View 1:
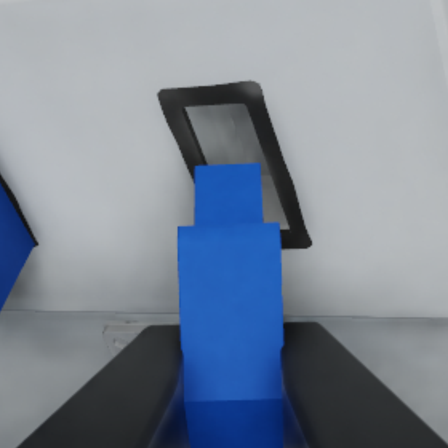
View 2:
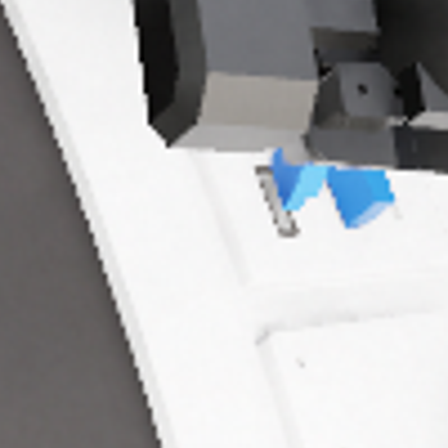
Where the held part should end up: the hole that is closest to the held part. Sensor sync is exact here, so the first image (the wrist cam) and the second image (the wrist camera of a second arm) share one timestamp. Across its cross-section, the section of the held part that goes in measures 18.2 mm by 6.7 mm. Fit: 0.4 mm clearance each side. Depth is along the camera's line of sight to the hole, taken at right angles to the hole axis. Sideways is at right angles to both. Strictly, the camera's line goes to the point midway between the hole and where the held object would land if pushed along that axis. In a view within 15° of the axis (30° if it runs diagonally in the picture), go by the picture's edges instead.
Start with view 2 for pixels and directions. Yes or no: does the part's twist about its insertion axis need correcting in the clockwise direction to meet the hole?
No
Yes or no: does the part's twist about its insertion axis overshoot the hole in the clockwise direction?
Yes
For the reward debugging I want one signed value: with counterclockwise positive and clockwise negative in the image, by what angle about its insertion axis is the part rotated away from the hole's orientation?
-15°
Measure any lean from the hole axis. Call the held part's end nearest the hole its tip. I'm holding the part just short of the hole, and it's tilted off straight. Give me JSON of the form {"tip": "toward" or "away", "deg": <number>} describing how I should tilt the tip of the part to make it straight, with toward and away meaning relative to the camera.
{"tip": "toward", "deg": 12}
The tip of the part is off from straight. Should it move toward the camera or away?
toward
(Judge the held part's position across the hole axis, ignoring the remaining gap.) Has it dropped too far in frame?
No
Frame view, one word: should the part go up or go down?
down
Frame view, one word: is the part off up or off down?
up
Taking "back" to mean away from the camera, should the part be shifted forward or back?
forward
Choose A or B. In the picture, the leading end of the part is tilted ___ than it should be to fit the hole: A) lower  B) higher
A
